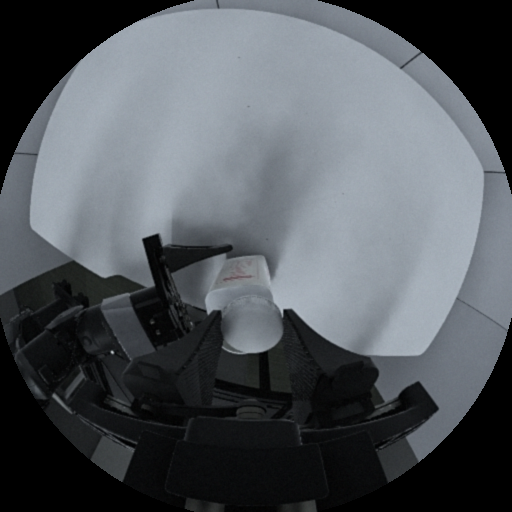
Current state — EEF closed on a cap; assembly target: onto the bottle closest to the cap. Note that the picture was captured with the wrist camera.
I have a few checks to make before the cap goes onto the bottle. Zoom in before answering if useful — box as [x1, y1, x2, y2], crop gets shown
[200, 240, 330, 370]
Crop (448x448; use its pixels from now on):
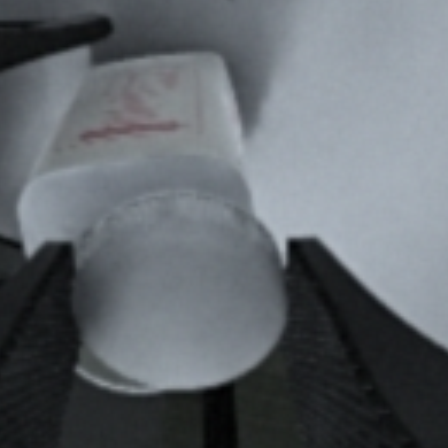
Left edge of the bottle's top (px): [50, 326]
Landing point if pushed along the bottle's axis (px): [181, 272]
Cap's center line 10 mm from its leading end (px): [180, 311]
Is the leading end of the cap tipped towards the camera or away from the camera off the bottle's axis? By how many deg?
1 degree away
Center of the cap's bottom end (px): [181, 280]
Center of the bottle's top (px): [133, 336]
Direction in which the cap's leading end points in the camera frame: [-0.01, -0.23, 0.97]
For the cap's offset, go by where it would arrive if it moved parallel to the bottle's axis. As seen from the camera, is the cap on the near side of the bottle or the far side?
near
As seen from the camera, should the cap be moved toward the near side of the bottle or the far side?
far
